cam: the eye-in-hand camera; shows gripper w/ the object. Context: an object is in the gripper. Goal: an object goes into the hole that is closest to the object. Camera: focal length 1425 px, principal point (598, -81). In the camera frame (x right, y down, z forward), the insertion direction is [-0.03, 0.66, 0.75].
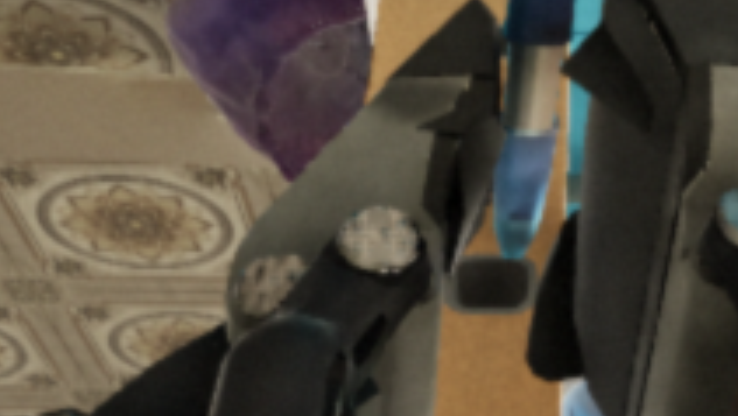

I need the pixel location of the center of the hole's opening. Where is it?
(490, 283)
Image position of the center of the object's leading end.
(512, 254)
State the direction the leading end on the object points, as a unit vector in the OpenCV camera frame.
[-0.09, 0.57, 0.82]
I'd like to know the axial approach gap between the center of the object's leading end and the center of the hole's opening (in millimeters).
7.3
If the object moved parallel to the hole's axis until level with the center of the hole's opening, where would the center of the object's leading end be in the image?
(513, 275)
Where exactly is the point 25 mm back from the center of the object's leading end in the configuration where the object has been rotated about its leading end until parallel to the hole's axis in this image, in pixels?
(509, 174)
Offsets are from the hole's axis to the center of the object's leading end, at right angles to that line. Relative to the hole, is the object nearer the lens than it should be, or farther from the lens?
Farther
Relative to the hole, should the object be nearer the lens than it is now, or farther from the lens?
Nearer
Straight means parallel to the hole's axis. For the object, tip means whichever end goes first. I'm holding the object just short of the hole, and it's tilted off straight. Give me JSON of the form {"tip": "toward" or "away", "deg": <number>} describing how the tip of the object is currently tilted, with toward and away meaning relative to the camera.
{"tip": "away", "deg": 7.0}
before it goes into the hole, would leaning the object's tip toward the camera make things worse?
no
